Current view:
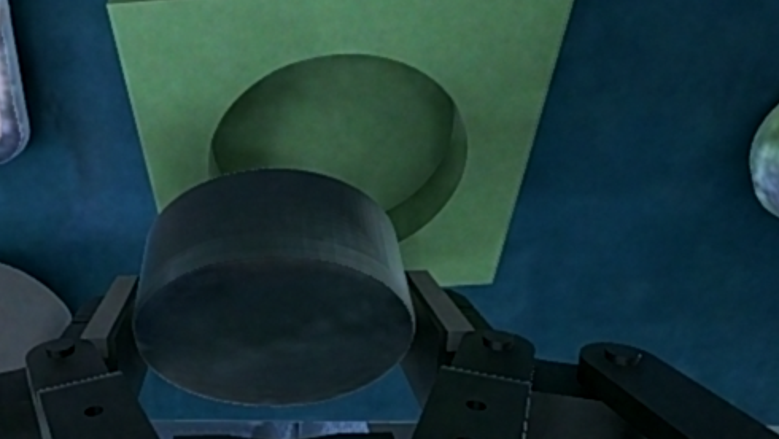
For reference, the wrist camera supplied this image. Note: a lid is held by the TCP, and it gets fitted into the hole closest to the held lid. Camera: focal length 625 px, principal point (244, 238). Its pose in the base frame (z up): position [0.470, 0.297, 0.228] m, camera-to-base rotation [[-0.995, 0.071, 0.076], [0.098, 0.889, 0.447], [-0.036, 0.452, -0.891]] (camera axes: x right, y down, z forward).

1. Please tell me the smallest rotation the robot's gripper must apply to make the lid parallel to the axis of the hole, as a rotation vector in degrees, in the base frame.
[4, 0, 0]
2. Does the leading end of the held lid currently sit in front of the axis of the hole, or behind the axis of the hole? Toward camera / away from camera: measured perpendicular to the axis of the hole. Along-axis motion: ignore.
Behind
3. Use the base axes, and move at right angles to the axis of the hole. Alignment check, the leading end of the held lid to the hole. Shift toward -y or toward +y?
-y
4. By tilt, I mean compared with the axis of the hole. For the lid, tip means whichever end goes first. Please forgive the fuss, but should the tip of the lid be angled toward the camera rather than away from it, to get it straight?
No
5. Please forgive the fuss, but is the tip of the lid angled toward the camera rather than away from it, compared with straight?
Yes
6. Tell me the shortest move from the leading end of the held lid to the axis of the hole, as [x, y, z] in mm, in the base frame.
[-18.2, -6.7, 2.2]
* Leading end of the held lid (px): (270, 259)
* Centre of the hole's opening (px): (336, 170)
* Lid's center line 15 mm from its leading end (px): (272, 310)
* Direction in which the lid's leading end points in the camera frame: [0.00, -0.75, 0.66]
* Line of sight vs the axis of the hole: 39°
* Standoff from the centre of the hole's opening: 23.6 mm
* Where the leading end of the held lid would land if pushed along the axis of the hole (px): (268, 196)
